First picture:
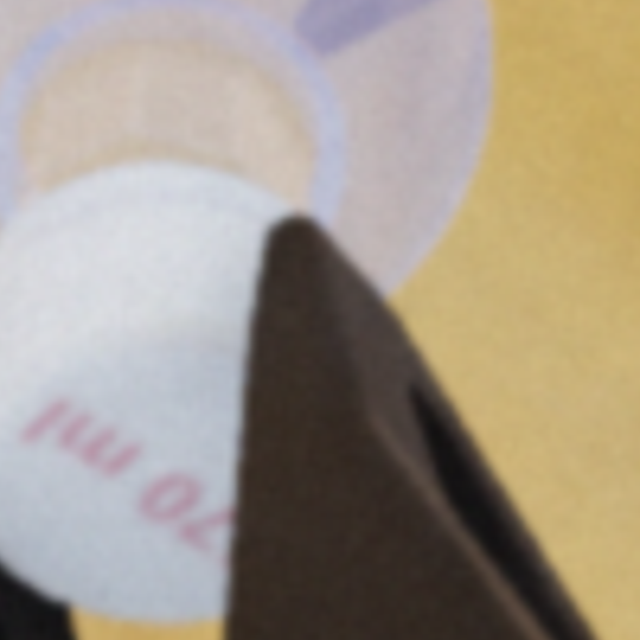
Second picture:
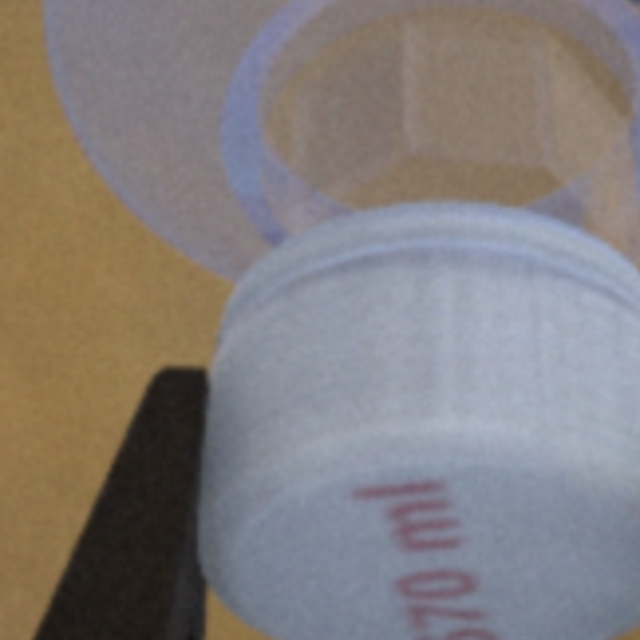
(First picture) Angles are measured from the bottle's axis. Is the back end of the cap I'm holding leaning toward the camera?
No.

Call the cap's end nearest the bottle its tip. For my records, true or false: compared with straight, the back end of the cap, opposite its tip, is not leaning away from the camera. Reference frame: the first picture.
False

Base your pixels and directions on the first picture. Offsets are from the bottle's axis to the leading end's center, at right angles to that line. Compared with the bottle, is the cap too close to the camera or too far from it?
Too far

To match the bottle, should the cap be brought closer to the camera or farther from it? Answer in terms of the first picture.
Closer

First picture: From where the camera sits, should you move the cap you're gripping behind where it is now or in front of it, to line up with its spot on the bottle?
In front

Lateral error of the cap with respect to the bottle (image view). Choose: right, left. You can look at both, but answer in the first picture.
Right

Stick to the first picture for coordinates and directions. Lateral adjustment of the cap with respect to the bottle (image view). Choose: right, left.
Left

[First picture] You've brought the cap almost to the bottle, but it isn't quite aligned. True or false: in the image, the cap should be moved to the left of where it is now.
True

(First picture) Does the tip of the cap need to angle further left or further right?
Further right

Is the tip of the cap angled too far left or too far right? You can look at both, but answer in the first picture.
Too far left
